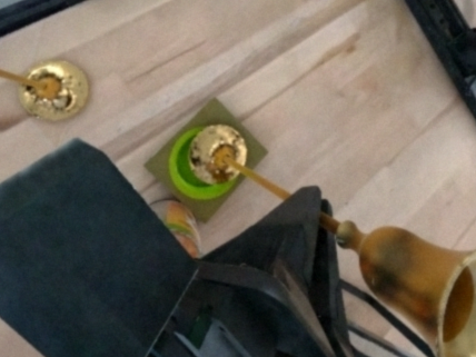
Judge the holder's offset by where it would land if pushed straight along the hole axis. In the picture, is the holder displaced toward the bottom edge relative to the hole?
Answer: No
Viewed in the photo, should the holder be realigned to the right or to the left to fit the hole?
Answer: Left
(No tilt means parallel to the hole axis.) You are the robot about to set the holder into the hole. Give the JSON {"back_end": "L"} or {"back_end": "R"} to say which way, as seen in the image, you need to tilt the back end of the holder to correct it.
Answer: {"back_end": "L"}
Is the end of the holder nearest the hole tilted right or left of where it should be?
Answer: left
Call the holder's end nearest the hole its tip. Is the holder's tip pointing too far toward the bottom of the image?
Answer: No
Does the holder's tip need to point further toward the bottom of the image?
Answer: Yes
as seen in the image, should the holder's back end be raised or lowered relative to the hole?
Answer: it should be raised.
